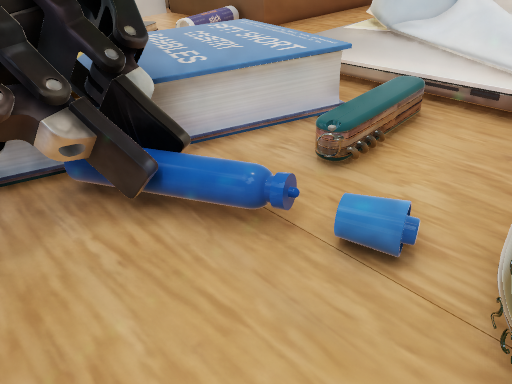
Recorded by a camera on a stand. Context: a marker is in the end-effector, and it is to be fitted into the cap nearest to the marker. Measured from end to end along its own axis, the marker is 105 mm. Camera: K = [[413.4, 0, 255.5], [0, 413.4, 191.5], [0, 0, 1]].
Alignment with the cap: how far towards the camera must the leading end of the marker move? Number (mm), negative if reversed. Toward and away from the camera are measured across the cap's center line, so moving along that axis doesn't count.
-5.7

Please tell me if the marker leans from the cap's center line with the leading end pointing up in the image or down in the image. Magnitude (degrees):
3° up

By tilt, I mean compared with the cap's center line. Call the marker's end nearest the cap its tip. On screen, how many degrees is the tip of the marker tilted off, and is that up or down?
3°, up

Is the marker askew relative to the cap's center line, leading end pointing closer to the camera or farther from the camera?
closer
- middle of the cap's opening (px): (340, 214)
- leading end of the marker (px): (299, 193)
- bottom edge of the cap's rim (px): (336, 234)
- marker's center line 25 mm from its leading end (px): (235, 183)
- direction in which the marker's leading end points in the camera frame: [0.89, 0.14, -0.43]
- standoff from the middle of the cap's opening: 14.1 mm
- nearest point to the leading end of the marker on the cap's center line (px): (301, 205)
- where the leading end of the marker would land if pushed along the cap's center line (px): (339, 202)
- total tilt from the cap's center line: 4°
